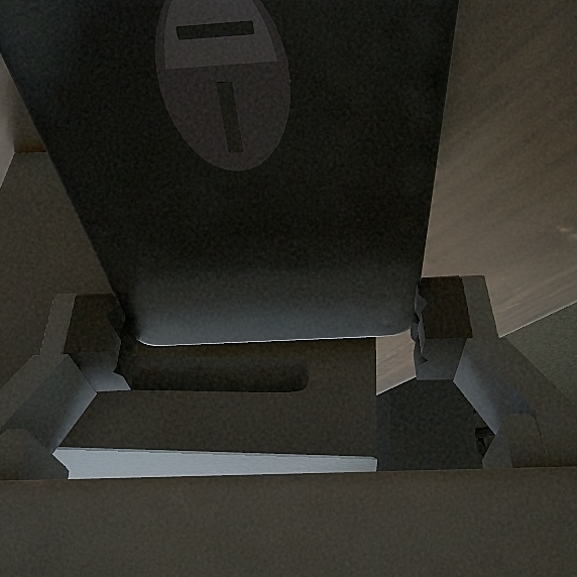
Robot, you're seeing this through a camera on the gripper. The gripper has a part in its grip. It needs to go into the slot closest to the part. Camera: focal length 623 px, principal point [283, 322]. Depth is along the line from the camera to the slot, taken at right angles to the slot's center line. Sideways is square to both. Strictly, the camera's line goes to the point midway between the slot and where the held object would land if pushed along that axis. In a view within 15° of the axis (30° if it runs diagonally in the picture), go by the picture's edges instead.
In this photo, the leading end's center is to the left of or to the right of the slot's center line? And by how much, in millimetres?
27.2 mm right
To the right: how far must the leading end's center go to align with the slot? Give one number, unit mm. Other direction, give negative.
-27.2
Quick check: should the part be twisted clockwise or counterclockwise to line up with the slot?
clockwise
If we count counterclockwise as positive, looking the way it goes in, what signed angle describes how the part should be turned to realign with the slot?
-4°
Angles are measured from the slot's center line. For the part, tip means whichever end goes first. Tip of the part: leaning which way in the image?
Left
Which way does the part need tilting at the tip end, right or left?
Right
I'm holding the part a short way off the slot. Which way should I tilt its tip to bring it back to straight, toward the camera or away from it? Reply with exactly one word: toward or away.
away
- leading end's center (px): [273, 336]
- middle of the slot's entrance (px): [171, 373]
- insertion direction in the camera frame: [0.10, 0.52, 0.85]
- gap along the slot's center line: 12.0 mm
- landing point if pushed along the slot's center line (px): [279, 360]
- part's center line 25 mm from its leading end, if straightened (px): [260, 276]
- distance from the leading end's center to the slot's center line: 28.4 mm
